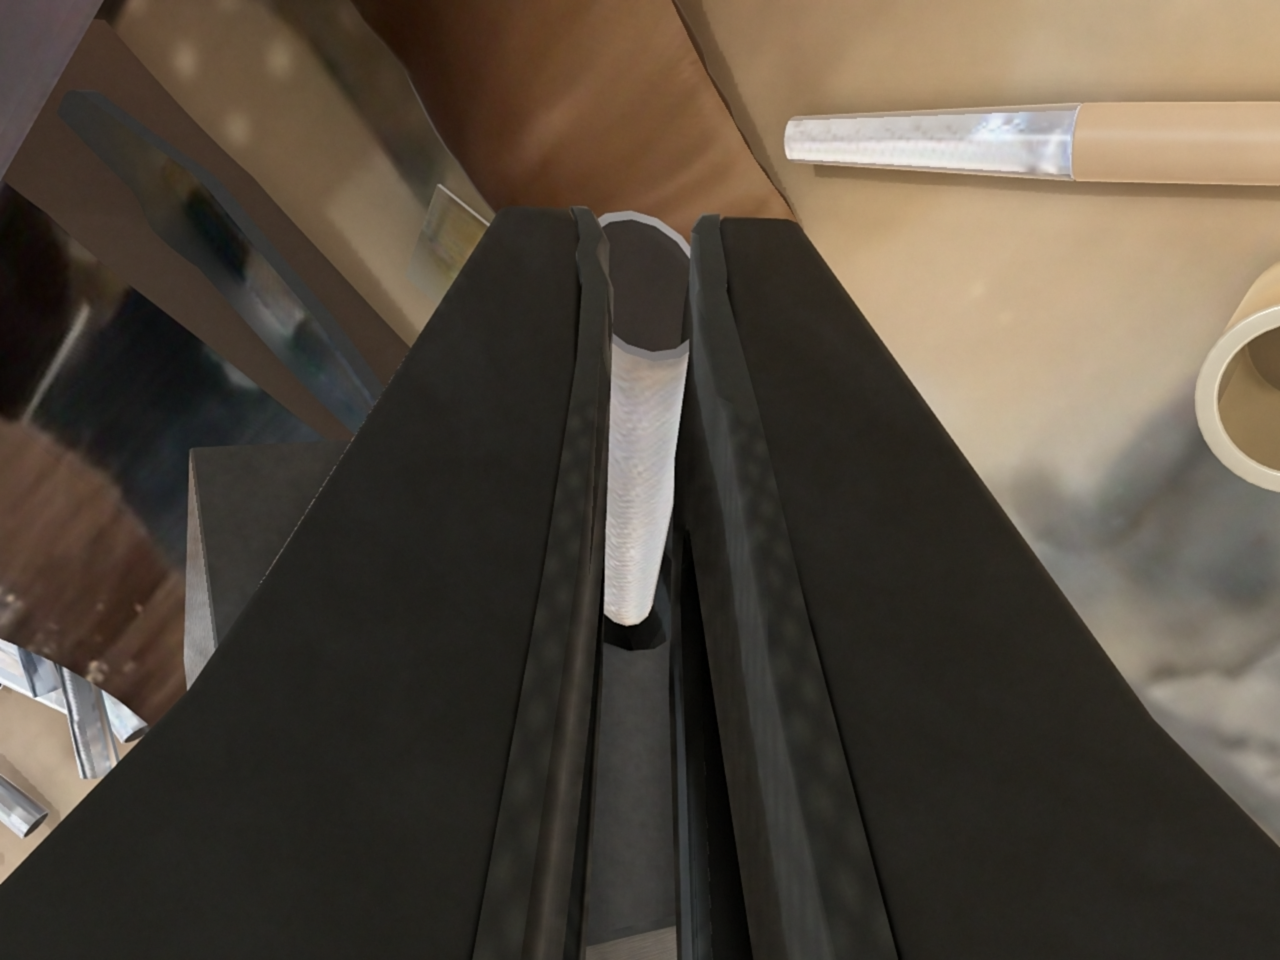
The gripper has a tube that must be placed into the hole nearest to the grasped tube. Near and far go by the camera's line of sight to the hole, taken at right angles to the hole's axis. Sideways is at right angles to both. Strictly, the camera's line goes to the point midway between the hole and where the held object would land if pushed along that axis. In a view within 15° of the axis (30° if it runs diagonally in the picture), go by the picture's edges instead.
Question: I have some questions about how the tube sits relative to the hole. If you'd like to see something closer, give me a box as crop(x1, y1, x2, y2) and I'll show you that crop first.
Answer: crop(410, 330, 1020, 940)
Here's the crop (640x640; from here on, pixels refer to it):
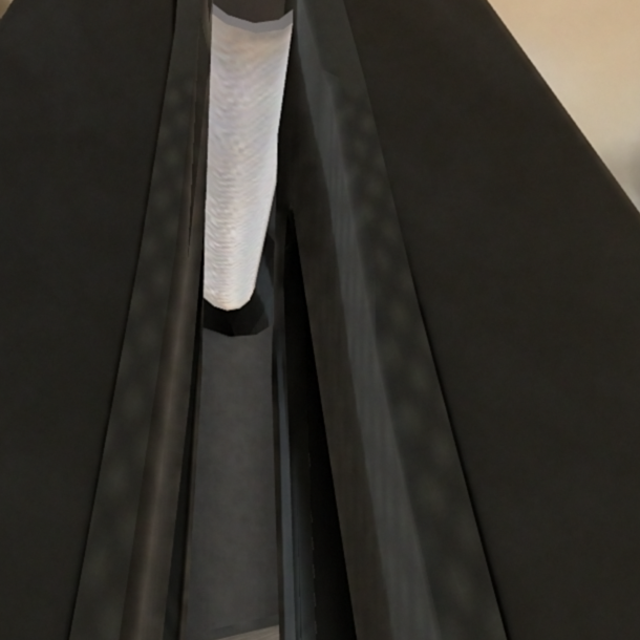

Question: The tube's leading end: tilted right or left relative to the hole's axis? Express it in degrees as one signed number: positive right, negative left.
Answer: 8

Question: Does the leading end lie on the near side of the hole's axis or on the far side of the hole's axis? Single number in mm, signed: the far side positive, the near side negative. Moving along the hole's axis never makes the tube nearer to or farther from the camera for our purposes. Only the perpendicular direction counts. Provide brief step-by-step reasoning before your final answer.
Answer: Leading end at (222, 269), hole at (219, 263)
Gap along the axis ≈ 2.3 mm
Pushed straight in, it lands at (213, 285)
Its miss has a component of 22.6 px to the near side
Scale that way ≈ 10.87 px/mm
Offset = 22.6 / 10.87 = 2.1 mm
So: -2.1

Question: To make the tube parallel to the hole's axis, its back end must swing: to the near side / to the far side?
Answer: far side

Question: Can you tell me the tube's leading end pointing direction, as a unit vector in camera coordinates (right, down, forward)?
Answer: [-0.04, 0.42, 0.91]

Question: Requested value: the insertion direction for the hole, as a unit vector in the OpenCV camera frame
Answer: [-0.30, 0.58, 0.76]

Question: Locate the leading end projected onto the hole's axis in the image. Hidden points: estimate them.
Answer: (228, 247)

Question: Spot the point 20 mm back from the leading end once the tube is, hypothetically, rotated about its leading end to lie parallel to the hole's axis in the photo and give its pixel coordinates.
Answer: (314, 101)
